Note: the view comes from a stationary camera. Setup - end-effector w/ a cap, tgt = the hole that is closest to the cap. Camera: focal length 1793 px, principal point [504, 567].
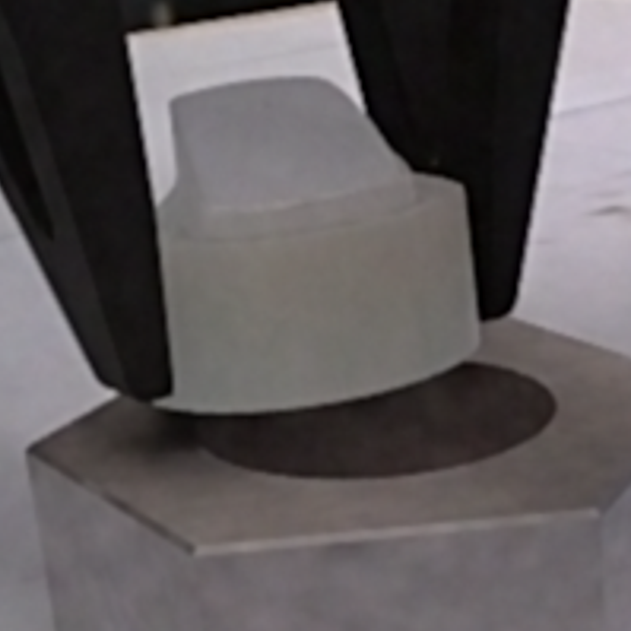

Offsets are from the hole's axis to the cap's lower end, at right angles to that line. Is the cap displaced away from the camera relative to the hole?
Yes

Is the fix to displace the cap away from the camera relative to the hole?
No

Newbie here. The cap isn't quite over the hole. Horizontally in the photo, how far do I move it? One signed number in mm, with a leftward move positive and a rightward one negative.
-5.7 mm

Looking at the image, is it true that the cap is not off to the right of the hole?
Yes

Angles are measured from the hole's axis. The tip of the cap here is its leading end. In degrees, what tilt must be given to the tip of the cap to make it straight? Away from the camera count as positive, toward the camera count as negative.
+3°

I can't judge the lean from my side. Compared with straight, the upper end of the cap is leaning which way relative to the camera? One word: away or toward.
away
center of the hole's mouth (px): [377, 413]
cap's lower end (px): [310, 361]
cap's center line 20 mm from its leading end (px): [274, 142]
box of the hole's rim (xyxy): [195, 356, 555, 480]
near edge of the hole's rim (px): [386, 478]
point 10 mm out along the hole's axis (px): [368, 308]
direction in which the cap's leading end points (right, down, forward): [0.12, 0.92, 0.36]
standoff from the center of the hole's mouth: 4.8 mm
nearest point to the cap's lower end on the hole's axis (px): [372, 363]
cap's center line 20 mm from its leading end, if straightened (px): [289, 143]
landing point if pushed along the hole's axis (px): [315, 411]
